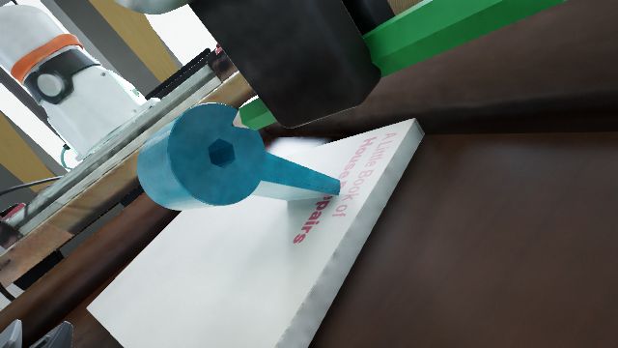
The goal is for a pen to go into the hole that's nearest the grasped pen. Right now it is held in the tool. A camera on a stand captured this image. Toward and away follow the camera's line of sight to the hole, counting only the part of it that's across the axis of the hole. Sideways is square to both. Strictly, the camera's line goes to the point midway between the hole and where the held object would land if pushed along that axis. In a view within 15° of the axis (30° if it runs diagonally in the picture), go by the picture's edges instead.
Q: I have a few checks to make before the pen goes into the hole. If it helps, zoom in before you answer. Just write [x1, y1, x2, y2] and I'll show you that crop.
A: [180, 60, 290, 170]
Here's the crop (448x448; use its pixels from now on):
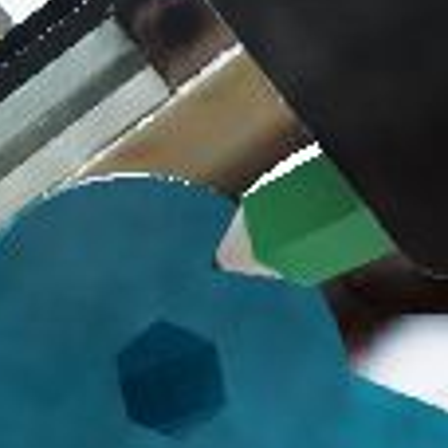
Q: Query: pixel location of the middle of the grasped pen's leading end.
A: [211, 266]
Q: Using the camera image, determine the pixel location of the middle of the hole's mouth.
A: [172, 380]
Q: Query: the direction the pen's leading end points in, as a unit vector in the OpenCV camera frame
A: [-0.63, 0.12, 0.77]
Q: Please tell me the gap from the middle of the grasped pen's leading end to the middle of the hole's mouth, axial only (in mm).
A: 7.1
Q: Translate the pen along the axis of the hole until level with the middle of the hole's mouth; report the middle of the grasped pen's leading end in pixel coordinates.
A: [166, 288]
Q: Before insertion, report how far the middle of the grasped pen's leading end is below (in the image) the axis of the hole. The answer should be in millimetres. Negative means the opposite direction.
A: -6.1
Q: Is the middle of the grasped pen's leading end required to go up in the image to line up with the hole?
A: no
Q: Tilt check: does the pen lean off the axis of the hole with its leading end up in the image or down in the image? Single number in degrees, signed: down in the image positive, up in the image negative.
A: 0
